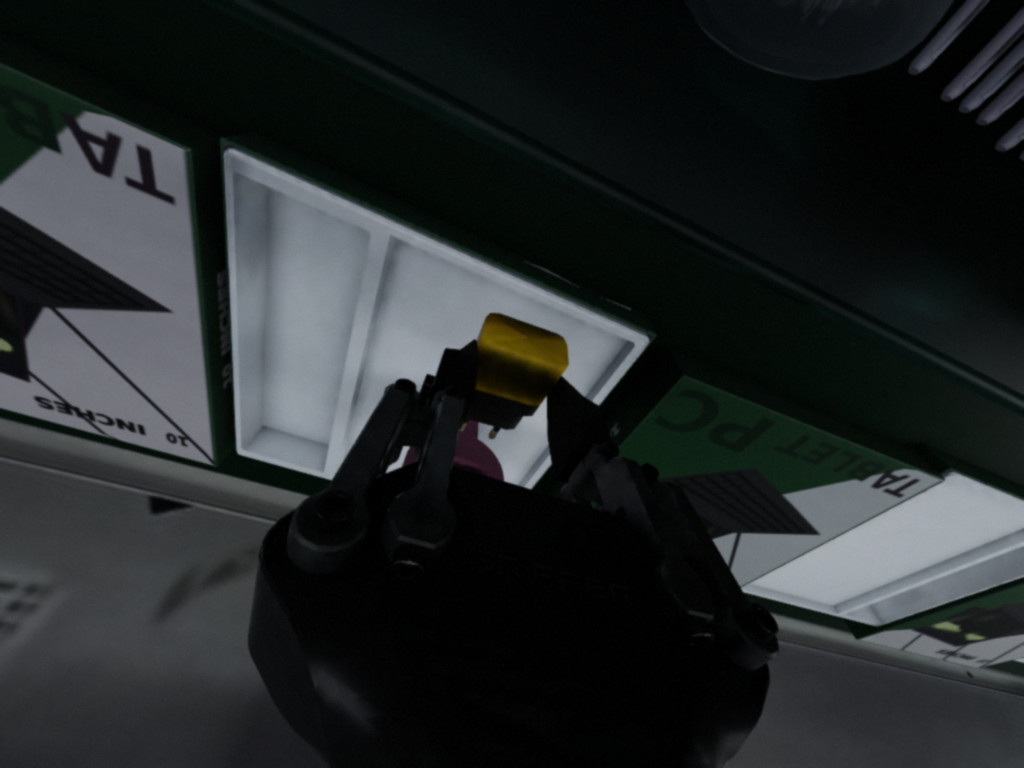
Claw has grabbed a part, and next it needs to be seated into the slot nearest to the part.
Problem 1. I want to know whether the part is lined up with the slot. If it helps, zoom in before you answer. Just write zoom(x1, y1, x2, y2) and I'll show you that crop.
zoom(330, 240, 620, 530)
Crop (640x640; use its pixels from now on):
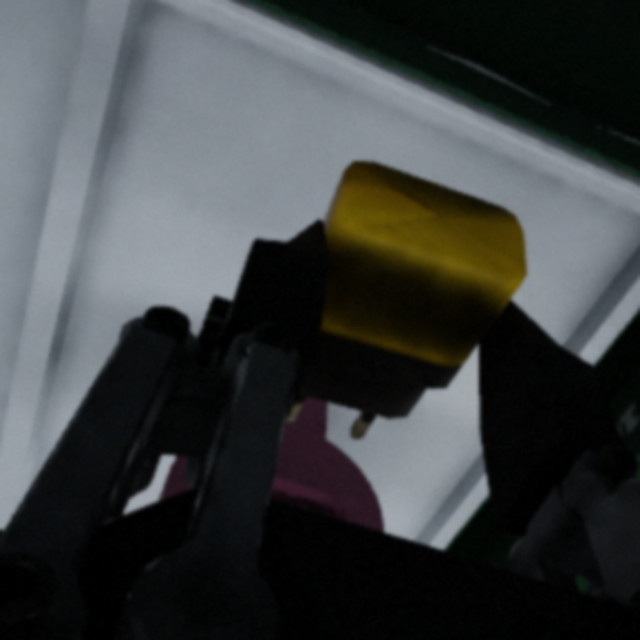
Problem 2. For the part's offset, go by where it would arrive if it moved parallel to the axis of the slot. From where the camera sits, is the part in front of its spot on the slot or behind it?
behind
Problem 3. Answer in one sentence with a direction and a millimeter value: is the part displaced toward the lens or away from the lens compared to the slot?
It is displaced 2.9 mm away from the lens.
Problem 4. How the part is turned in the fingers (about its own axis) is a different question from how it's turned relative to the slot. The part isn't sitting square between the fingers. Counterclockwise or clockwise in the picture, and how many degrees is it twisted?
Counterclockwise, 3°
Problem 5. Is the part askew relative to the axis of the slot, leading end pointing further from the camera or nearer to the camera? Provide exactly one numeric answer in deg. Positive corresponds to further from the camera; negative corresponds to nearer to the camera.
9
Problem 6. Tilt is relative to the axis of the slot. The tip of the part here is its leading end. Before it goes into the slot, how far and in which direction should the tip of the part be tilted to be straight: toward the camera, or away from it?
9° toward the camera
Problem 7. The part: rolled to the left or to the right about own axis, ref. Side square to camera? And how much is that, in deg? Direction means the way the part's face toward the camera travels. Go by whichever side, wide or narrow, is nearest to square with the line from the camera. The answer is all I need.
17° right
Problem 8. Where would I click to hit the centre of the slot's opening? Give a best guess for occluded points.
x=280, y=505
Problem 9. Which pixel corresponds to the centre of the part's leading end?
x=321, y=427
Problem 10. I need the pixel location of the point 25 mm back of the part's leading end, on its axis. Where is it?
x=352, y=370
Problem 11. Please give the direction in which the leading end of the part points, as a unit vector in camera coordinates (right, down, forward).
[-0.36, 0.62, 0.69]
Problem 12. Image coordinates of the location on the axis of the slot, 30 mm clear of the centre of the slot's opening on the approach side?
x=316, y=436
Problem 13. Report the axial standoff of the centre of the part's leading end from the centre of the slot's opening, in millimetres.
30.5
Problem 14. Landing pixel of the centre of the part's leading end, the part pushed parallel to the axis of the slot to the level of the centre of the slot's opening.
x=283, y=498
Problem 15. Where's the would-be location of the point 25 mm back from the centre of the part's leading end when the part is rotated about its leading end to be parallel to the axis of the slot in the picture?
x=356, y=360
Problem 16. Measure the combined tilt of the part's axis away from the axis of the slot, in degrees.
9
